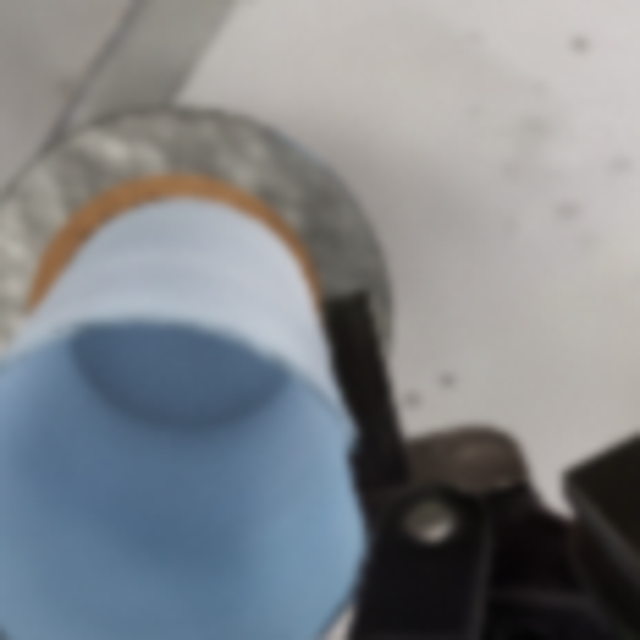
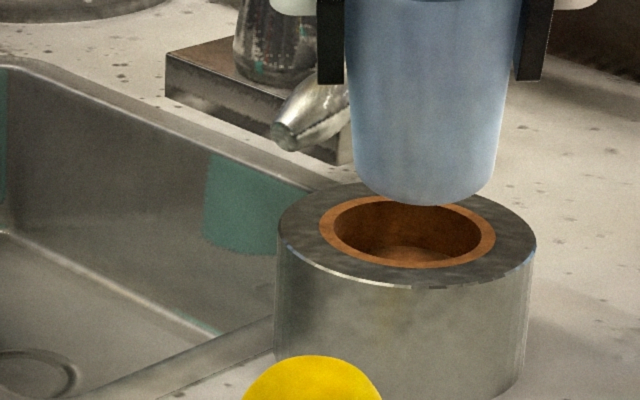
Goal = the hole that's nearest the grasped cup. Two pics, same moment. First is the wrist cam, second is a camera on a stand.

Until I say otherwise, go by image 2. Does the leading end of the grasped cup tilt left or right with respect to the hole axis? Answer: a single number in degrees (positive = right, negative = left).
+2

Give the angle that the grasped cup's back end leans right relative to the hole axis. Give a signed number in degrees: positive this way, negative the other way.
-2

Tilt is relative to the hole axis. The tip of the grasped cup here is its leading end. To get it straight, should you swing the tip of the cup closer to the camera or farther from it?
closer

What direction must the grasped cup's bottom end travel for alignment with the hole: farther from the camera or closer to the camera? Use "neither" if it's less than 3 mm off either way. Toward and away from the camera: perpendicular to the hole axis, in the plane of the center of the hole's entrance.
neither
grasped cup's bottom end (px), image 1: (185, 317)
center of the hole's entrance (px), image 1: (175, 321)
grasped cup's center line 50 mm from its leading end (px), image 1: (162, 458)
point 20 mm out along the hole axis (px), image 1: (166, 333)
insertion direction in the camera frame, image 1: [0.05, 0.02, 1.00]
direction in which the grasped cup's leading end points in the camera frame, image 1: [0.05, -0.23, 0.97]
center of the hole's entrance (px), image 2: (407, 230)
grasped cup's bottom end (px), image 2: (423, 165)
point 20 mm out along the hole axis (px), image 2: (412, 162)
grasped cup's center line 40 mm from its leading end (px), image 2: (429, 39)
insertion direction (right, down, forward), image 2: [-0.05, 0.92, 0.39]
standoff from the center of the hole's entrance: 18.6 mm
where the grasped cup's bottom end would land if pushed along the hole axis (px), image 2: (418, 228)
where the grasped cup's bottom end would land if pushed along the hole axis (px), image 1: (192, 307)

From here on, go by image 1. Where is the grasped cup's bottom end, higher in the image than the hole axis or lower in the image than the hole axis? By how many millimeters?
higher, 2.4 mm

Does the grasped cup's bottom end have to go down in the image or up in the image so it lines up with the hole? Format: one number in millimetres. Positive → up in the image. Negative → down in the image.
-2.4
